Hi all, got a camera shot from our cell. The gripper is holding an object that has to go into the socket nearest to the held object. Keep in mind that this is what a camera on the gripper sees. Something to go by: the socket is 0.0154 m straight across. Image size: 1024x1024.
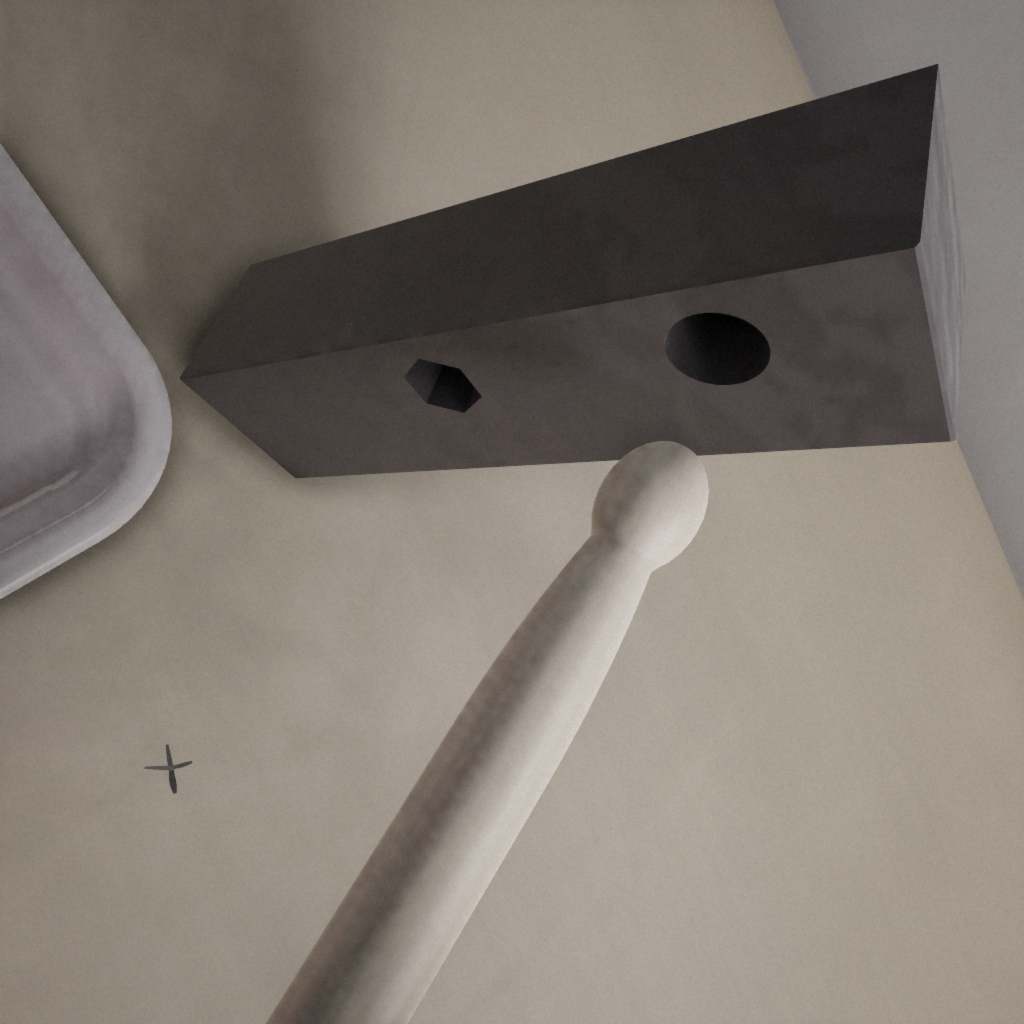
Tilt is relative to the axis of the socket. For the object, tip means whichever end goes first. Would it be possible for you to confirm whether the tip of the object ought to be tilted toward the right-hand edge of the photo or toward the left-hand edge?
It ought to be tilted toward the left-hand edge.
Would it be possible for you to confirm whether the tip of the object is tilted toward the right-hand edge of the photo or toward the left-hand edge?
It is tilted toward the right-hand edge.
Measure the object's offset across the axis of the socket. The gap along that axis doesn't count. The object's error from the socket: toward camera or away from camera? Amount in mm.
Away from camera, 2 mm.
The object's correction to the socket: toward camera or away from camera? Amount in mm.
Toward camera, 2 mm.
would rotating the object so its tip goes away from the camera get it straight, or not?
yes
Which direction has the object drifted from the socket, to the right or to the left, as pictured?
It has drifted to the left.
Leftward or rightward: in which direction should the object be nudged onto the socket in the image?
Rightward
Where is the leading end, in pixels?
(684, 449)
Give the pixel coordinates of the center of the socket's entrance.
(716, 350)
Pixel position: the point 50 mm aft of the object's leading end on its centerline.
(493, 763)
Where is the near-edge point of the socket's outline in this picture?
(725, 314)
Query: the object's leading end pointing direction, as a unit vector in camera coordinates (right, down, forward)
[0.53, -0.82, 0.22]
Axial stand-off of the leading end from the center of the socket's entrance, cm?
1.7 cm
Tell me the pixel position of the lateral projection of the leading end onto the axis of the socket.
(694, 440)
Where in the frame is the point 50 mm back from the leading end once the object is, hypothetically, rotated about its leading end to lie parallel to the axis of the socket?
(594, 805)
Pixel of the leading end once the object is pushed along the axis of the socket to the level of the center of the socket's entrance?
(706, 360)
